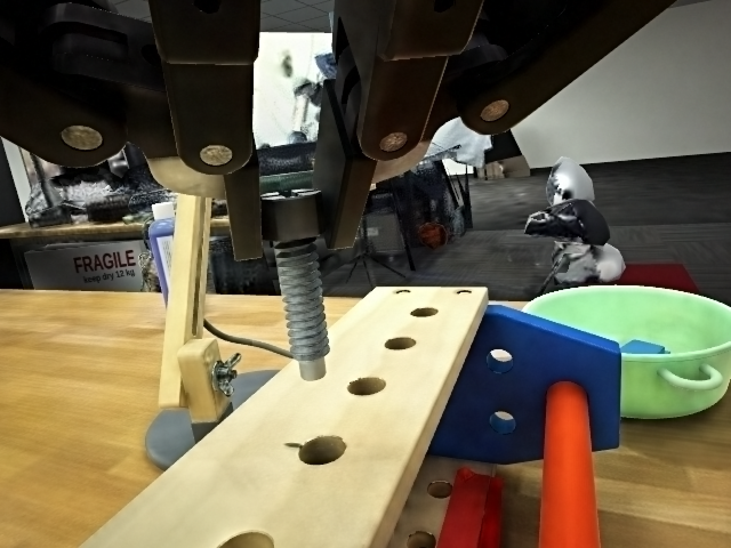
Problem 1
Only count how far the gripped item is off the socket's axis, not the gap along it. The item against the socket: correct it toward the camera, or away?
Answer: away
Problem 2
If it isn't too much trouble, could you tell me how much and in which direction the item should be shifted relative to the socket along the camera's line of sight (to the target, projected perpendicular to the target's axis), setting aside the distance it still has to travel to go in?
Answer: 3 mm away from the camera
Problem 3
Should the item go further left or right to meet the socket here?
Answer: left
